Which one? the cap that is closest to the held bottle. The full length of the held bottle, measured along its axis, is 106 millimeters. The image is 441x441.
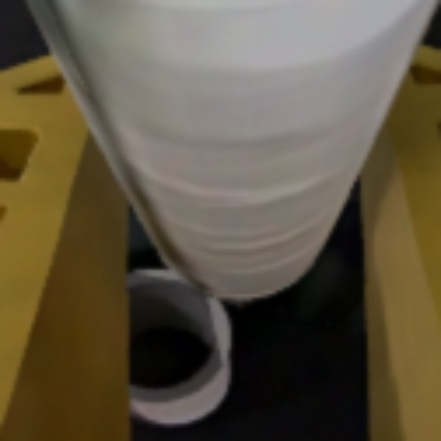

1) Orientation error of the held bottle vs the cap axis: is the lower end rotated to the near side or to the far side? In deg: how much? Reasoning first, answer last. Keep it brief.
If it were straight, the held bottle would be seen about 23° from end-on
It's seen about 14° from end-on
Its tail end leans 23 - 14 = 9° to the near side, so its lower end points to the far side
Answer: 9° to the far side
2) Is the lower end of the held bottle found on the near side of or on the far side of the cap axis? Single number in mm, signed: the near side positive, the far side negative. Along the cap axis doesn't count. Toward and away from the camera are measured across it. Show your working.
Lower end at [237, 255], cap at [154, 335]
Gap along the axis ≈ 5.0 mm
Pushed straight in, it lands at [238, 267]
Its miss has a component of 58.0 px to the far side
Scale that way ≈ 5.57 px/mm
Offset = 58.0 / 5.57 = 10.4 mm
Answer: -10.4
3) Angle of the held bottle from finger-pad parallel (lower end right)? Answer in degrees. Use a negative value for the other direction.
-1
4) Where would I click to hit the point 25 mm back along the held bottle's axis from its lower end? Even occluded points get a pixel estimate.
[237, 212]
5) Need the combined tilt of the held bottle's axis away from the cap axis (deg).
9
